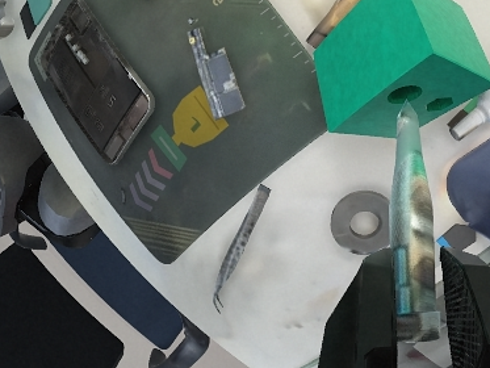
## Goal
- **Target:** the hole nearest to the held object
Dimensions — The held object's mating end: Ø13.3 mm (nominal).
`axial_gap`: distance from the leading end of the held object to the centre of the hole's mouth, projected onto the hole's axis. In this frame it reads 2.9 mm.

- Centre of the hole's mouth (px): x=404, y=95
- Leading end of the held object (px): x=406, y=99
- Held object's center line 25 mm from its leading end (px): x=409, y=154
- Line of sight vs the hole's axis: 63 degrees
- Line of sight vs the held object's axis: 54 degrees
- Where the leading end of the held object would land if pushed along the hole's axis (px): x=404, y=92
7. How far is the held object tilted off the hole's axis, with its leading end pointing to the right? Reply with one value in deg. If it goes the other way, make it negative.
11
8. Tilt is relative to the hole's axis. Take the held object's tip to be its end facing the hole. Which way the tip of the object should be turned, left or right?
It should be turned to the left.
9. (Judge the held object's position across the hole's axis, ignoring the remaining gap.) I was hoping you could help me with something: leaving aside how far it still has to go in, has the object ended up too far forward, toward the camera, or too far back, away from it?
forward
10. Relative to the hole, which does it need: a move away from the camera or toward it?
away
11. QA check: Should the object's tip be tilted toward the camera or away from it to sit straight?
The tip should be tilted 10° toward the camera.
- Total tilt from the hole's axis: 15 degrees
